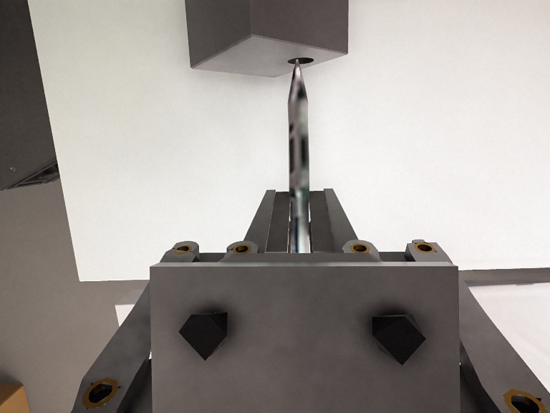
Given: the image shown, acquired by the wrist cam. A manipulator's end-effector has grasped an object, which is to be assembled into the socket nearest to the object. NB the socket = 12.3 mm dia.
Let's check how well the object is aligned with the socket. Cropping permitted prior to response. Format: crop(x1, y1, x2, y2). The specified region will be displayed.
crop(250, 40, 360, 150)
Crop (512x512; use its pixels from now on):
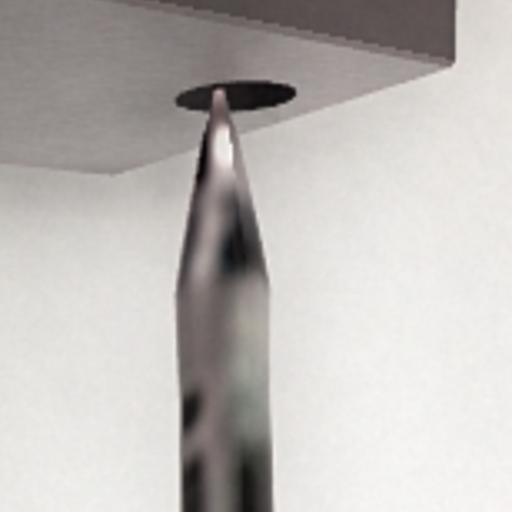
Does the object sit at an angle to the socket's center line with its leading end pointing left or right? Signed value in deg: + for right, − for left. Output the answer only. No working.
1
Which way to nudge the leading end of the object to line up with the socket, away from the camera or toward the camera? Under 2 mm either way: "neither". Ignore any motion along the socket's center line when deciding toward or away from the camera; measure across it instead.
Away
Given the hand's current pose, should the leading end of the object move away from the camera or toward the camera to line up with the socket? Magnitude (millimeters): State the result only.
Away, 3.4 mm
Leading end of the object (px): [219, 90]
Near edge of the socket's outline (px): [235, 81]
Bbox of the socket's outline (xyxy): [173, 80, 296, 112]
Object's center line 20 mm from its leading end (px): [222, 301]
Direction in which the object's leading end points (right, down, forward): [-0.03, -0.98, -0.19]
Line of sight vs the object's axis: 76°
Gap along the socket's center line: 0.1 mm
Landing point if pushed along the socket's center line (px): [219, 89]
